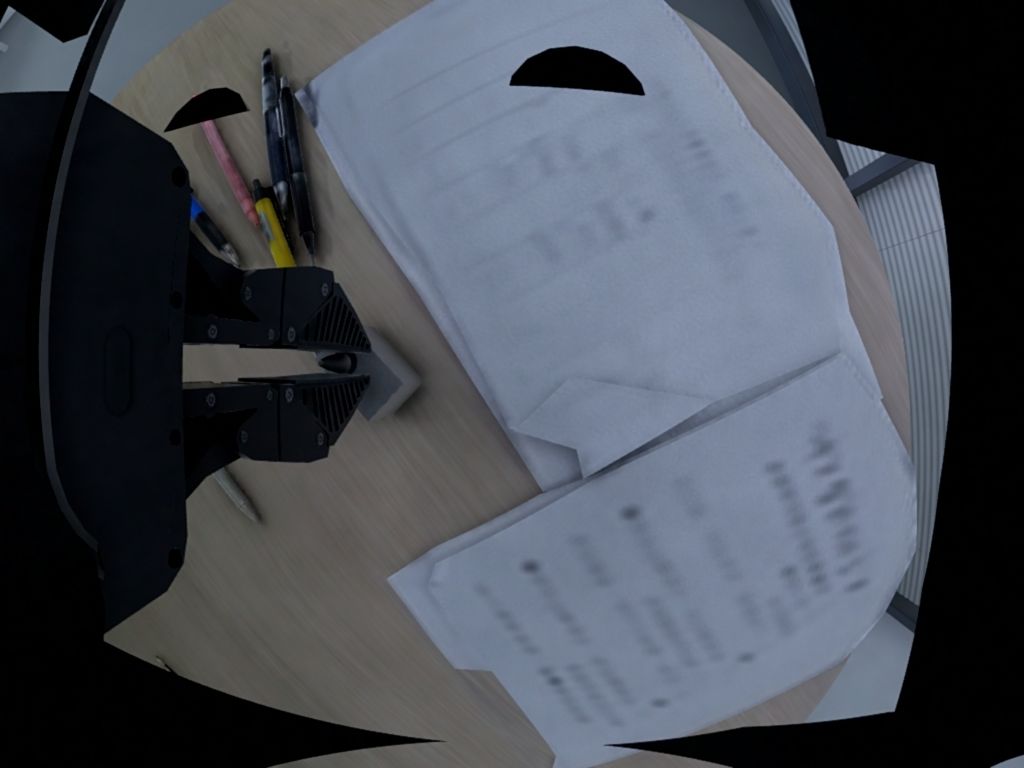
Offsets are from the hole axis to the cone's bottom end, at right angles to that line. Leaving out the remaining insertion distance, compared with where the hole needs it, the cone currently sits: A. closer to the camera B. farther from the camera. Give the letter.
A
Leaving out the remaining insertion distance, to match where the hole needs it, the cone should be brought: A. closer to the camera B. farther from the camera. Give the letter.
B
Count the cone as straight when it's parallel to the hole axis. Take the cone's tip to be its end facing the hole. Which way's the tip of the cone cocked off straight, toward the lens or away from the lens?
Toward
